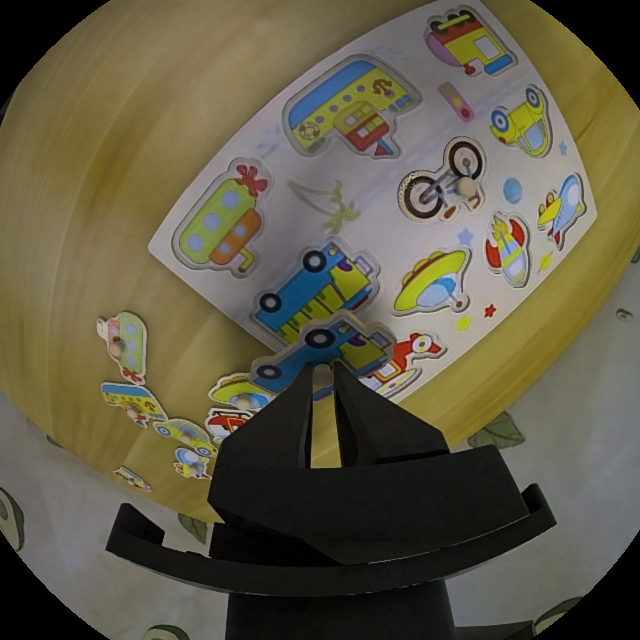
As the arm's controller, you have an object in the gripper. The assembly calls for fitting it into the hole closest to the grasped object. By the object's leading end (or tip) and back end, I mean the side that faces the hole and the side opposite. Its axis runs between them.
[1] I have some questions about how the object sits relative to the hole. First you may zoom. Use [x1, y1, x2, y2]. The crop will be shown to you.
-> [150, 150, 450, 450]
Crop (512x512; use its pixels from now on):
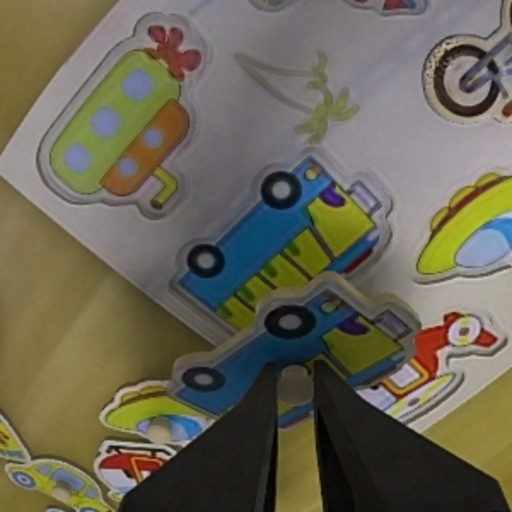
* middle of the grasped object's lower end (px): (292, 362)
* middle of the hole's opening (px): (284, 253)
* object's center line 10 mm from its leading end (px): (293, 389)
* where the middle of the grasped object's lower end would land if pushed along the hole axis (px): (286, 308)

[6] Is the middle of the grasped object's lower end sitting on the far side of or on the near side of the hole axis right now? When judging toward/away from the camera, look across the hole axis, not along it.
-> far side

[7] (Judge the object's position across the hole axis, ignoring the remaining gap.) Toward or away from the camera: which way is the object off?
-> Away from the camera

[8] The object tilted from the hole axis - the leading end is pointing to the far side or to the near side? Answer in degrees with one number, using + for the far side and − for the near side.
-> -15

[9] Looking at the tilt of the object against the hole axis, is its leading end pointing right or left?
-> right
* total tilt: 15°
